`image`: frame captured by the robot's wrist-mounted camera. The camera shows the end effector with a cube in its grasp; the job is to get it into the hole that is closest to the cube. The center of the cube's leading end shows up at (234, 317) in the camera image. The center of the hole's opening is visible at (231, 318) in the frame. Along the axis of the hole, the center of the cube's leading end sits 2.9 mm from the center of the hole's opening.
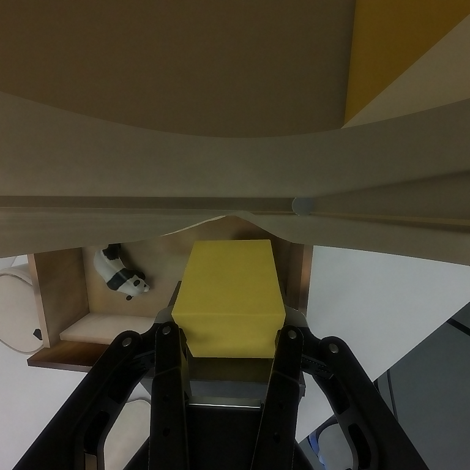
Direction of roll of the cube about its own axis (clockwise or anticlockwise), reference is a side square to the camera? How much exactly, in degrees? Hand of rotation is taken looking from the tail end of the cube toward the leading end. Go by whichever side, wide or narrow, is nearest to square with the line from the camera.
clockwise, 7 deg
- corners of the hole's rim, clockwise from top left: (204, 289), (264, 290), (272, 361), (186, 357)
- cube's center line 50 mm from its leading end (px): (231, 279)
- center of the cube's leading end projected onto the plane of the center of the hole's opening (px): (234, 319)
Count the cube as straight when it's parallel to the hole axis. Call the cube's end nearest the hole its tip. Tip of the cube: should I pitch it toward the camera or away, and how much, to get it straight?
Toward, 5°
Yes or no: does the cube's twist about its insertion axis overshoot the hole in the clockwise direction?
No
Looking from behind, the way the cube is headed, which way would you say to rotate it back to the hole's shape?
Clockwise.
